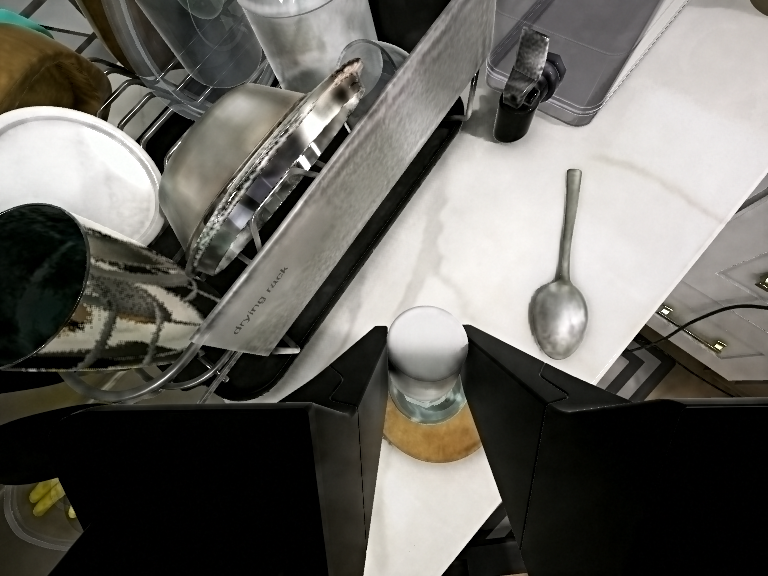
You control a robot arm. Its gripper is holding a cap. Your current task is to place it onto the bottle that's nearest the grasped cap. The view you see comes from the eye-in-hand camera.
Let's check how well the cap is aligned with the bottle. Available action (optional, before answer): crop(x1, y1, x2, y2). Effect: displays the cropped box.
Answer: crop(360, 310, 520, 470)
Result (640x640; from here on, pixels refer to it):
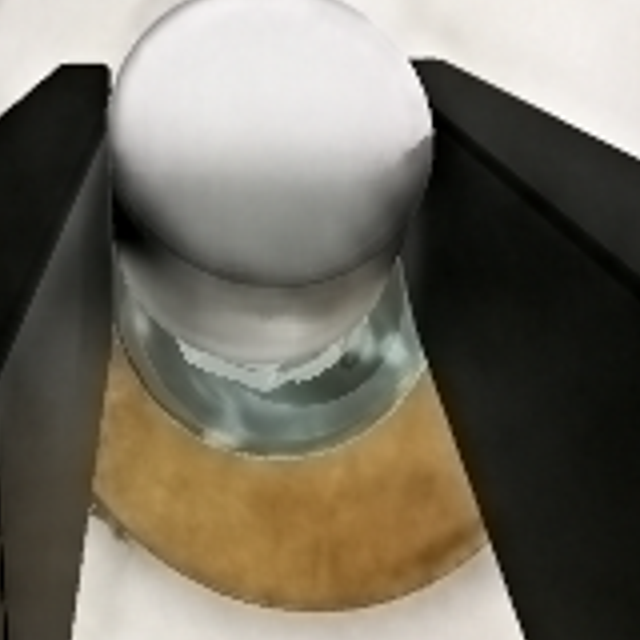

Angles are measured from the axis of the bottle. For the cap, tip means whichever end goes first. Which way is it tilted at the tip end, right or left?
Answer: left

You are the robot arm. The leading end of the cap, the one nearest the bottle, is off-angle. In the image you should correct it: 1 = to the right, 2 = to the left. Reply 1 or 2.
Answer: 1
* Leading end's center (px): [252, 221]

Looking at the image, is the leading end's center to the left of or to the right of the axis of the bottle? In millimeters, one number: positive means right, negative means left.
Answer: +0.3

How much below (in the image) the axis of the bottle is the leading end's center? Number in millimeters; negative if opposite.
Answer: -4.6

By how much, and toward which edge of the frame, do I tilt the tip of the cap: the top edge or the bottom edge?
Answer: 16° toward the top edge
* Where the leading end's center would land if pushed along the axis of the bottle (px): [258, 226]
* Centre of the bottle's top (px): [256, 281]
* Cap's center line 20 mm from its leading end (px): [268, 125]
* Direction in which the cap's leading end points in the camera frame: [0.05, 0.53, 0.85]
